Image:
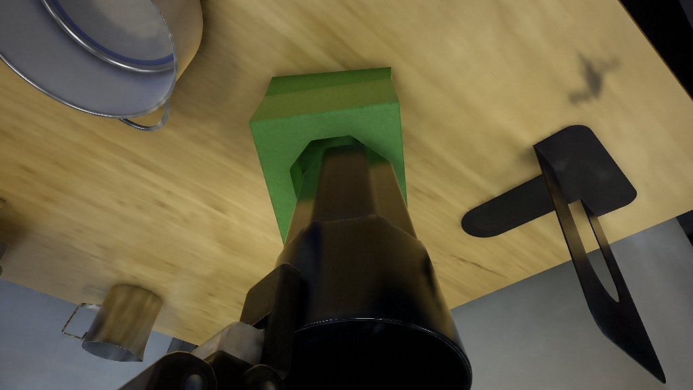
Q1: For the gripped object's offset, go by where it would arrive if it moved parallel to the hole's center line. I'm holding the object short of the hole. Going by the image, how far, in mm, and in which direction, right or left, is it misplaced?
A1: 7.1 mm, right
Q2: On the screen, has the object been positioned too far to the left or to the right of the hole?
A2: It has been positioned too far to the right.
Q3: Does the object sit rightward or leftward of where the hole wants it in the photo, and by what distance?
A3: Rightward, 7.1 mm
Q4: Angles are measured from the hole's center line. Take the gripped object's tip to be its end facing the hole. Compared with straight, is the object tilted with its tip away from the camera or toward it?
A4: It's tilted with its tip toward the camera.
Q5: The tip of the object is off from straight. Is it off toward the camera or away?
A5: toward
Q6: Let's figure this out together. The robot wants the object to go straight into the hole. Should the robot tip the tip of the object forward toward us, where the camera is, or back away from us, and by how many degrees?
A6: Back away from us, 4 degrees.
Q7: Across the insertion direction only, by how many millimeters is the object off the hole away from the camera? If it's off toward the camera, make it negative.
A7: -6.6 mm
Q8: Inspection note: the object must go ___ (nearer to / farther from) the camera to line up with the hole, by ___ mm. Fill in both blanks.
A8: Farther from, 6.6 mm
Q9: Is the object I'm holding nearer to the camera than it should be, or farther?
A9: It's nearer than it should be.
